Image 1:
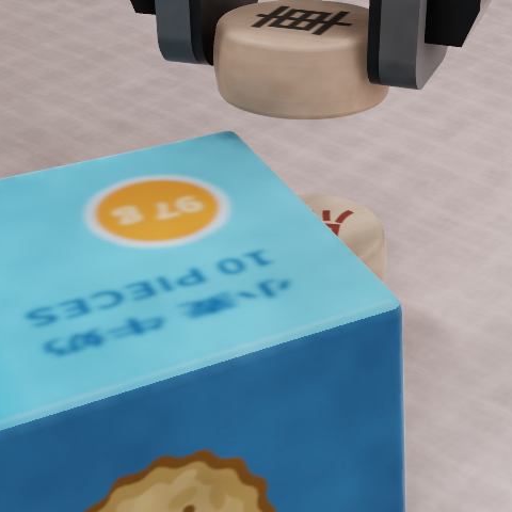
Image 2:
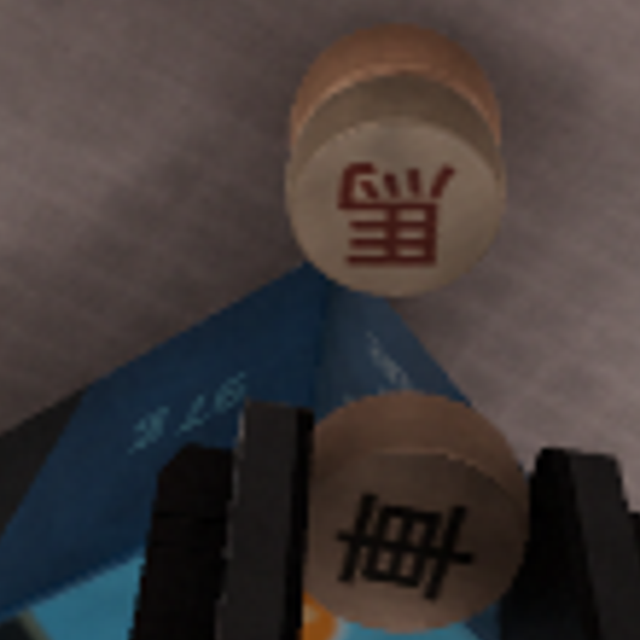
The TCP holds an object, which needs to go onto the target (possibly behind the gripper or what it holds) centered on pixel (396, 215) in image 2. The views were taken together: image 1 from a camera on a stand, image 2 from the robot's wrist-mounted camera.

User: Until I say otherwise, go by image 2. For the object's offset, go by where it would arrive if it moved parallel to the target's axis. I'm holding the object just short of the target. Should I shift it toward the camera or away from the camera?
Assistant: I should shift it toward the camera.
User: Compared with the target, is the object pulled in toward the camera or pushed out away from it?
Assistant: Pushed out
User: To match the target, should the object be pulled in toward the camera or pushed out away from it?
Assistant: Pulled in
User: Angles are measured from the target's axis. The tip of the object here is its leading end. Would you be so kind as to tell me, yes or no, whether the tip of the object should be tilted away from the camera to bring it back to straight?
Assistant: No
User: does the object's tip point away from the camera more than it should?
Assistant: yes
